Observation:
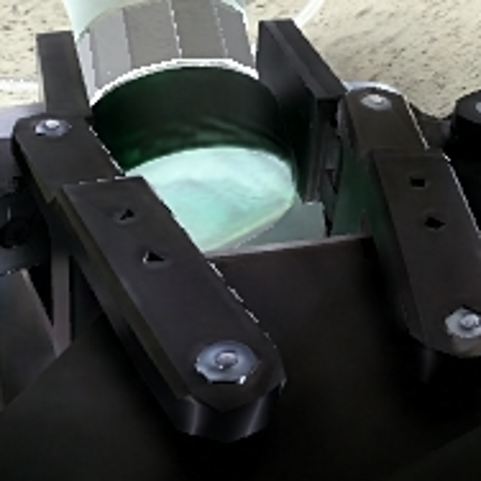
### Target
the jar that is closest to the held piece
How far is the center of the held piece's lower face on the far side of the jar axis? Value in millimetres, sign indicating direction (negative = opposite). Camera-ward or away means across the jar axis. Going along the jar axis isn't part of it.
-3
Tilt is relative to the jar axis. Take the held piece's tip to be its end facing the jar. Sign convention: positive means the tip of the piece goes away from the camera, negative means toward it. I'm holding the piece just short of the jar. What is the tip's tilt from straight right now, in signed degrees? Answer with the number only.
12
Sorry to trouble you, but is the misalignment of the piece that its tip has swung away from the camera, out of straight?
Yes
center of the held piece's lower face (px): (177, 134)
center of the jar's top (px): (174, 102)
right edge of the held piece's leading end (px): (282, 112)
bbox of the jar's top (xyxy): [87, 57, 260, 139]
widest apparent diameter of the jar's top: 176 px
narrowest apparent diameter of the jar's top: 76 px
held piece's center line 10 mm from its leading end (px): (186, 177)
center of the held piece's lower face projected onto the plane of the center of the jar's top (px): (170, 96)
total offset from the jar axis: 3 mm
